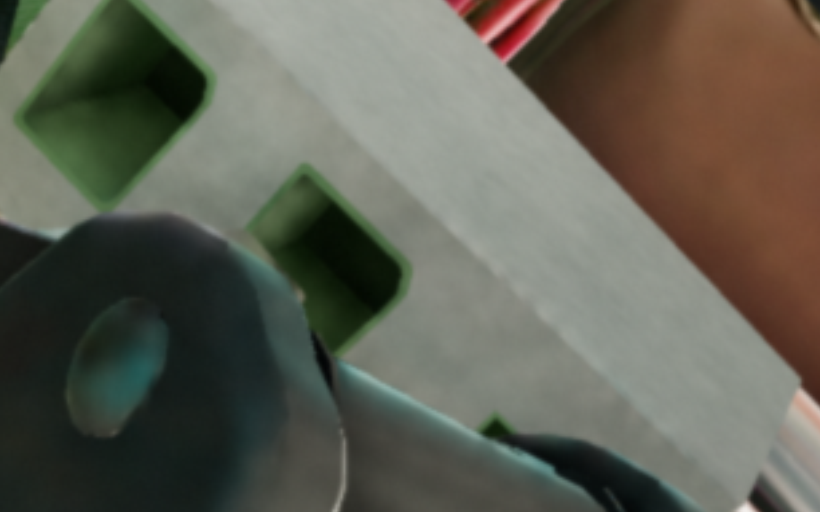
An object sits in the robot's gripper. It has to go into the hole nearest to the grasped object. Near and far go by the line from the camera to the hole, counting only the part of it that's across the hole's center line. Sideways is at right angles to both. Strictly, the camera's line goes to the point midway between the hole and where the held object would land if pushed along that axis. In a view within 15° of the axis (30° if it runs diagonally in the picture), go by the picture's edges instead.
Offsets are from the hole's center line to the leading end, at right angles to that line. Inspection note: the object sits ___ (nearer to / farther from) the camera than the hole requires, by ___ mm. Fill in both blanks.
Farther from, 5.1 mm
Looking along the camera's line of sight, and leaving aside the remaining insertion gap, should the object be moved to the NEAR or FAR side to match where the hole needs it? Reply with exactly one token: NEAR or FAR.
NEAR
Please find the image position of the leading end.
x=232, y=310
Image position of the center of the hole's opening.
x=298, y=287
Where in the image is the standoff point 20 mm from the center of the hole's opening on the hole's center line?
x=233, y=327
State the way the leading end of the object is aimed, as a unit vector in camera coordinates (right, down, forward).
[0.56, 0.06, 0.83]
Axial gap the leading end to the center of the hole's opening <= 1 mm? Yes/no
no
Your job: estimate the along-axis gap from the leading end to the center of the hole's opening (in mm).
8.6 mm
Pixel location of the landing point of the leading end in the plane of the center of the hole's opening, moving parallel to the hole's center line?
x=259, y=294
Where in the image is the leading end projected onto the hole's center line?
x=271, y=304
